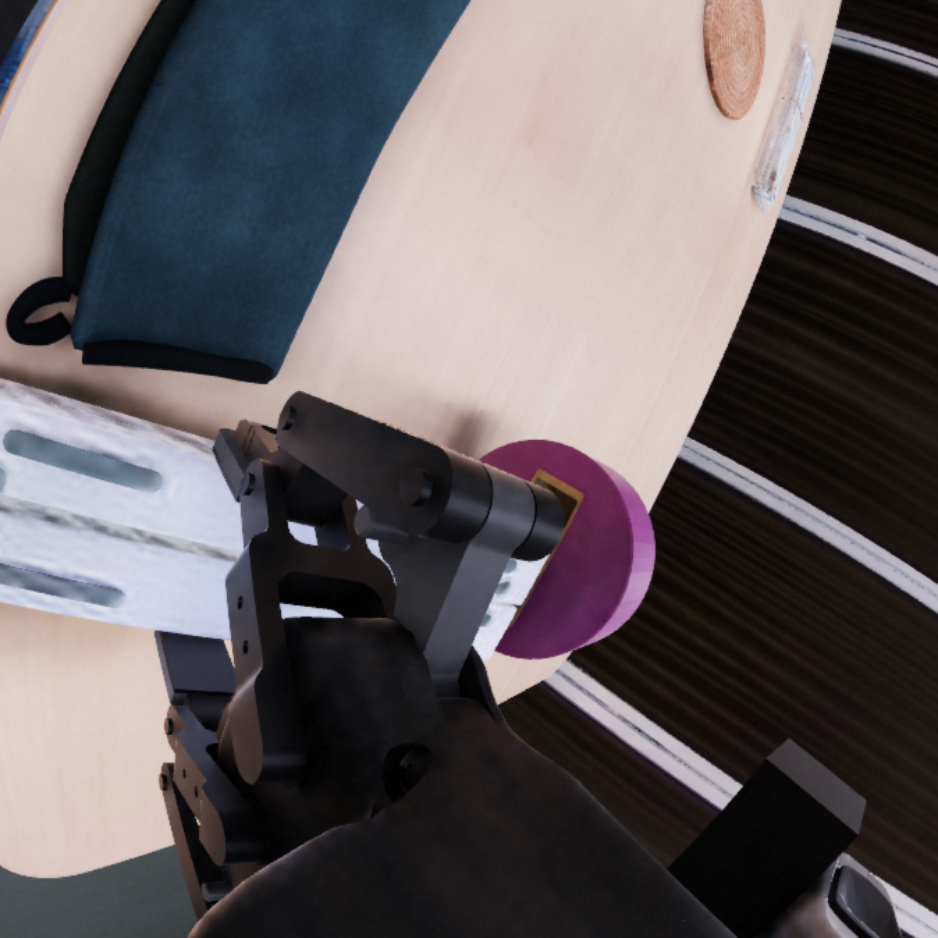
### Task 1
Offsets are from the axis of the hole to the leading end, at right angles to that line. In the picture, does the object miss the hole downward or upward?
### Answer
It misses downward in the picture.

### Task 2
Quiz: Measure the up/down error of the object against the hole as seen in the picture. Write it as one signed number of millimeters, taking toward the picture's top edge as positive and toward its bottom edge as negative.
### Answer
-23 mm

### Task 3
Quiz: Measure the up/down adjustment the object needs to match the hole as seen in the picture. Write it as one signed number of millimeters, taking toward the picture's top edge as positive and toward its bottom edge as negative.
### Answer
+23 mm

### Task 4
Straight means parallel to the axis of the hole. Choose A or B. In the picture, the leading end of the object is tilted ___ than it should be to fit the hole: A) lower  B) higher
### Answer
A

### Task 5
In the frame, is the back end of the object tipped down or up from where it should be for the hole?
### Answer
up

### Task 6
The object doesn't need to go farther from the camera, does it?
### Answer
No, it doesn't.

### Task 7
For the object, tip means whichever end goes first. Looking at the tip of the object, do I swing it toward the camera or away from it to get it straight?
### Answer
Away

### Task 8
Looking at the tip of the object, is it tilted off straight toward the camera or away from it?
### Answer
Toward

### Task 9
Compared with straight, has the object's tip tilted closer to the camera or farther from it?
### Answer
Closer to the camera.
